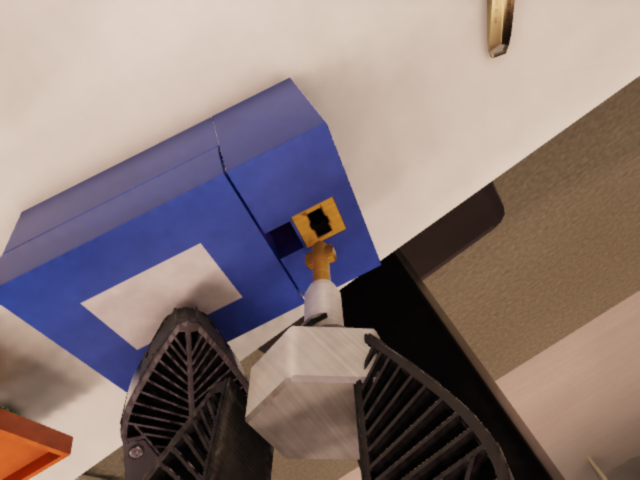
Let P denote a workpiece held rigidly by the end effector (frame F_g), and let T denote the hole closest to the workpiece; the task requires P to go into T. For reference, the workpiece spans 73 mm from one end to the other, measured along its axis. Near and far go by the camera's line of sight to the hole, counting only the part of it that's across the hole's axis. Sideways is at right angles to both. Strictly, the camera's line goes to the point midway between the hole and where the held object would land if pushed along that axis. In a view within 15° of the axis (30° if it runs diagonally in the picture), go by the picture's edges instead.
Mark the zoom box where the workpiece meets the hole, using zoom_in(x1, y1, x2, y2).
zoom_in(260, 180, 410, 330)
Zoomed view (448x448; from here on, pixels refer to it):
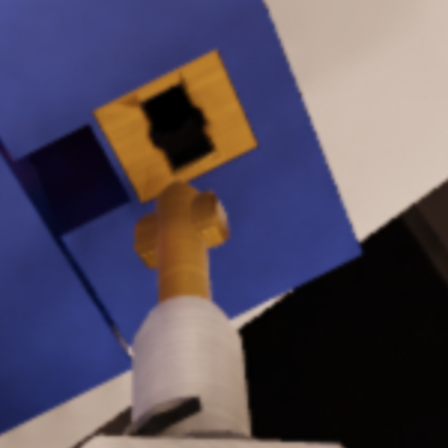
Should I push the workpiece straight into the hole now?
Not yet. Swing the workpiece's back end 14° right and 6° away from the camera, pivoting on its leading end. Shift the workpiece 3.4 mm right and 0.8 mm toward the camera. Then push it straight in.
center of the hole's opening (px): (178, 129)
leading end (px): (178, 188)
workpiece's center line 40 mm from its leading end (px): (190, 425)
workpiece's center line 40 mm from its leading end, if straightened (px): (290, 416)
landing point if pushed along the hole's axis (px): (157, 145)
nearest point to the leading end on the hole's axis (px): (200, 172)
